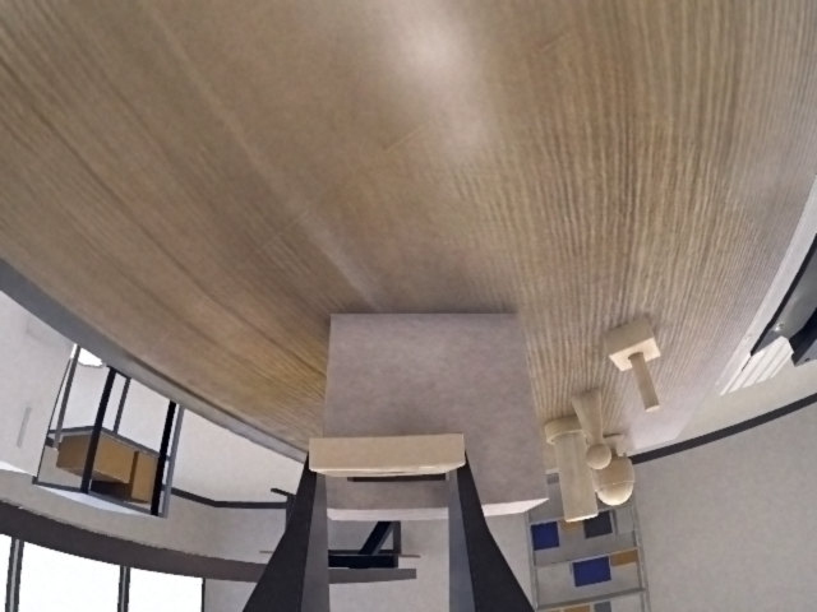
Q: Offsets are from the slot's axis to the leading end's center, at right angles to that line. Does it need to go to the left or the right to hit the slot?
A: right
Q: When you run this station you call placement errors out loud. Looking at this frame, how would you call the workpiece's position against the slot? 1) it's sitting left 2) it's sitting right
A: 1
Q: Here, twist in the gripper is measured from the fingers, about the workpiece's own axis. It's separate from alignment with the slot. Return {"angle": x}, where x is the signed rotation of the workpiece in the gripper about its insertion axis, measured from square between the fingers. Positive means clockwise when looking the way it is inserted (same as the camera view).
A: {"angle": -2}
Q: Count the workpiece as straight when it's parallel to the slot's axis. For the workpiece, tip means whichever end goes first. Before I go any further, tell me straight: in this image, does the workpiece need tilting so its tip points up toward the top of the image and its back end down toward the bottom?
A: No
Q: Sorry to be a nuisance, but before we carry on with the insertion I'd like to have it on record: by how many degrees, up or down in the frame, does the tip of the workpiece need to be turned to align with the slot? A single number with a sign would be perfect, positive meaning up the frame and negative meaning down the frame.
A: -10°
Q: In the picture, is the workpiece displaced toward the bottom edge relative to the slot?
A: Yes
